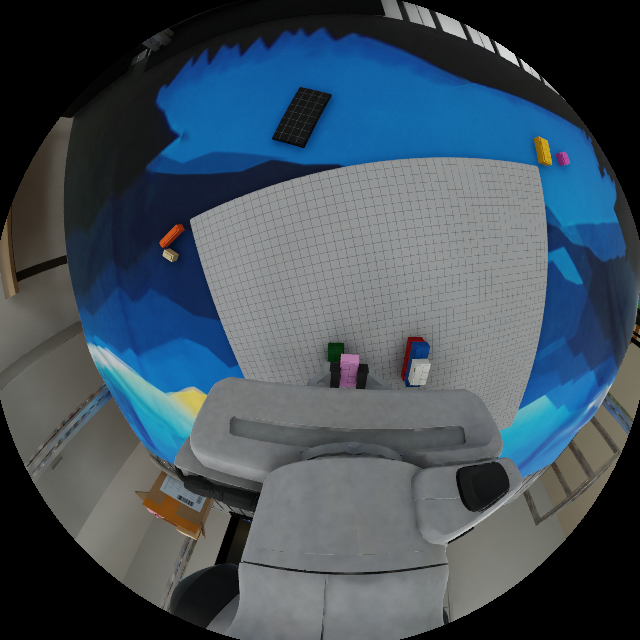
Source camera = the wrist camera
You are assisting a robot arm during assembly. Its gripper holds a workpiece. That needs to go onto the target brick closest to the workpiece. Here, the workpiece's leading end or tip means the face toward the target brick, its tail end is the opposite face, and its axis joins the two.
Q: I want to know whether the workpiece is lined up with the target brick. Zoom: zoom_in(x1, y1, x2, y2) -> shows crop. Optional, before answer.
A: zoom_in(320, 330, 420, 430)
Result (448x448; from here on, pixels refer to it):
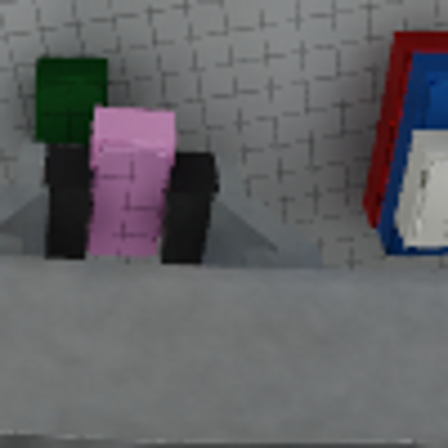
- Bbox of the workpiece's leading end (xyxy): [82, 106, 174, 223]
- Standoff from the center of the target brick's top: 13 mm
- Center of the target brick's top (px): (69, 145)
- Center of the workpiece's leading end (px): (126, 167)
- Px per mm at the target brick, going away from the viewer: 3.8
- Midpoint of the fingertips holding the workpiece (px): (126, 171)
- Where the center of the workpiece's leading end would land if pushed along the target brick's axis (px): (126, 134)
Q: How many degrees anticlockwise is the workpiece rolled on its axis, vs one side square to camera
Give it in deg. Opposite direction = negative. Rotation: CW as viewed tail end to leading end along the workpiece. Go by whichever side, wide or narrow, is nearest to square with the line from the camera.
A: -5.9
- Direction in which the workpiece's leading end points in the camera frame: [0.10, -0.51, 0.85]
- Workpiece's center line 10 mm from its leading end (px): (126, 201)
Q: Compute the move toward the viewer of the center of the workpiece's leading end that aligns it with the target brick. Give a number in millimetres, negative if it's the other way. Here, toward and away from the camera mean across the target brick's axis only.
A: -3
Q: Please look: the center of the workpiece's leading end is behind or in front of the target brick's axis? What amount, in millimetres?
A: In front, 3 mm
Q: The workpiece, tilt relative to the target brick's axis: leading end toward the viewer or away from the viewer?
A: Toward
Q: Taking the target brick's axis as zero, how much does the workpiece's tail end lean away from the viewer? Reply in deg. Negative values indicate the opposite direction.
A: 8.2
